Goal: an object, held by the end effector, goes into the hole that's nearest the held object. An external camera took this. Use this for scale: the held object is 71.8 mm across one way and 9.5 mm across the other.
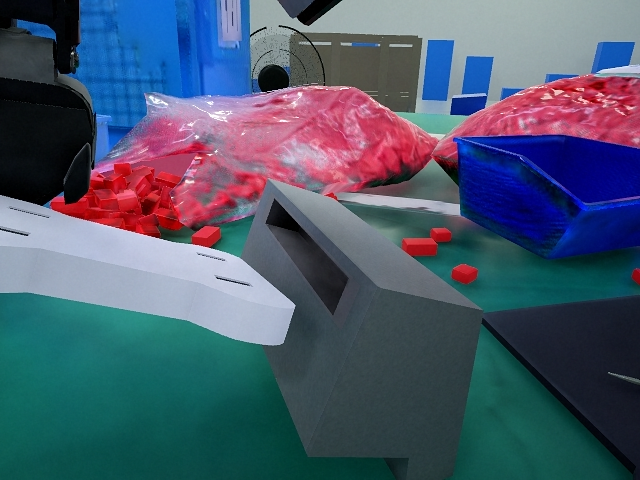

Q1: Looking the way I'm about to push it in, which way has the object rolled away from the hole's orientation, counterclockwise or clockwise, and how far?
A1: Counterclockwise, 12°.
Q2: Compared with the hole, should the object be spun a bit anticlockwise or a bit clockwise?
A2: clockwise
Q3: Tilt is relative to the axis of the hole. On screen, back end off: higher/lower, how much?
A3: Higher, 2°
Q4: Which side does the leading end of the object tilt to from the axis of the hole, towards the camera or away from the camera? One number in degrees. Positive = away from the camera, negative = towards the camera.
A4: 0
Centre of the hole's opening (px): (297, 244)
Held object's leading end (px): (258, 291)
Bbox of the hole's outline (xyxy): [265, 198, 348, 315]
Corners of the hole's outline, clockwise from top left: (274, 198), (348, 278), (333, 315), (265, 223)
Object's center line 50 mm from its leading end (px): (87, 253)
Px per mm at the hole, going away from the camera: 1.2
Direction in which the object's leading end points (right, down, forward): [0.86, 0.25, 0.44]
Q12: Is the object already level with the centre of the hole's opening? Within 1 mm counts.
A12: No
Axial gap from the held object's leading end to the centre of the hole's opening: 9.5 mm
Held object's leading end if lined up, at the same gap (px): (271, 238)
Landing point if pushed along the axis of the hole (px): (285, 296)
